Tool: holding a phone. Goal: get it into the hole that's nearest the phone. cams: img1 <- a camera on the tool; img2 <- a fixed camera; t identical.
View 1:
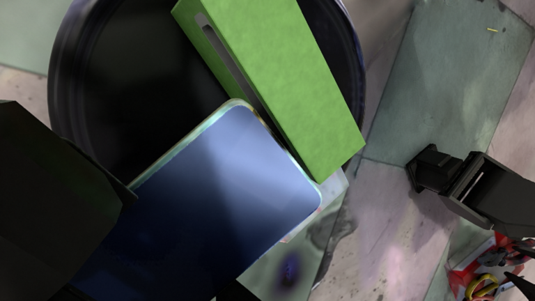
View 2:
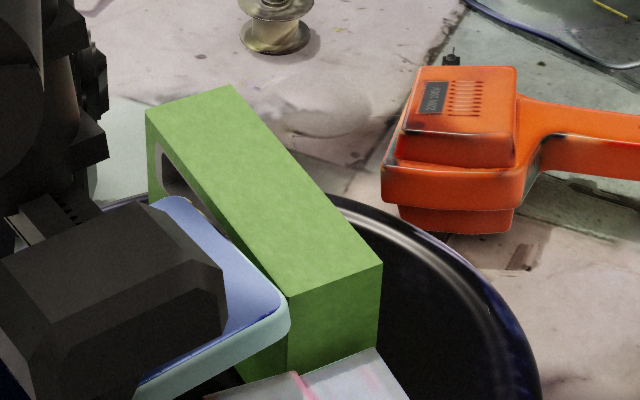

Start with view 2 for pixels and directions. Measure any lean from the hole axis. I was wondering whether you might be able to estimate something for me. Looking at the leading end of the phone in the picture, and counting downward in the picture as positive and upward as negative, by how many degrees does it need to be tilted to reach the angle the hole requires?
+8.1°

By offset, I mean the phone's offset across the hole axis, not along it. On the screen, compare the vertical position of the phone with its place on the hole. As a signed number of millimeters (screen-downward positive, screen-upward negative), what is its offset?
+12.2 mm

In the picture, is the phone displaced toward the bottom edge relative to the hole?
Yes

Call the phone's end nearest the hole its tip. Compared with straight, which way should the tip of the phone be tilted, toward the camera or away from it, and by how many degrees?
Away from the camera, 2.0°

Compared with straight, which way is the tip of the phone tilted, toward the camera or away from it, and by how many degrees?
Toward the camera, 2.0°

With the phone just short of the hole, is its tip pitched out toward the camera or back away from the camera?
Out toward the camera

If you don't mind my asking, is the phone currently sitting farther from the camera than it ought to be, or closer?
closer
